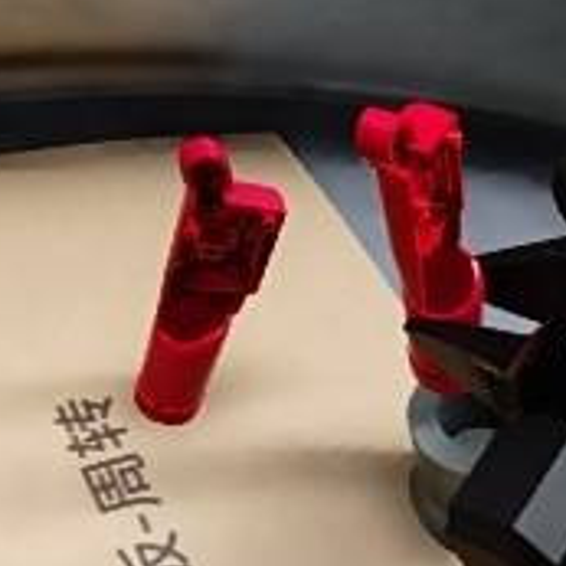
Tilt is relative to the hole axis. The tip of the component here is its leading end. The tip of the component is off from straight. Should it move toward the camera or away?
toward
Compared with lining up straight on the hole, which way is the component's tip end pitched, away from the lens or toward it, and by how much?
Away from the lens, 4°
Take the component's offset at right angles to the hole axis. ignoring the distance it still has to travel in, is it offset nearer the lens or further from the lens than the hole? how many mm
further from the lens, 12 mm
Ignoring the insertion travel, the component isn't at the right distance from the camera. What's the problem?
It's too far from the camera.
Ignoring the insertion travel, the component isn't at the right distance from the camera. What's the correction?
Bring it closer to the camera.
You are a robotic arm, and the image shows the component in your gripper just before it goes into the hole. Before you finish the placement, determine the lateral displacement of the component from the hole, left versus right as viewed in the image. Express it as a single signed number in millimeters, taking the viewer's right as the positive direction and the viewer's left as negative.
-7 mm
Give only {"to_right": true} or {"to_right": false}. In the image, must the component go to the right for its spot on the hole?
{"to_right": true}
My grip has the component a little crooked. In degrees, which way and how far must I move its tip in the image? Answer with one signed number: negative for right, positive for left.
-5°
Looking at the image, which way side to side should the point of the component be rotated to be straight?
Right
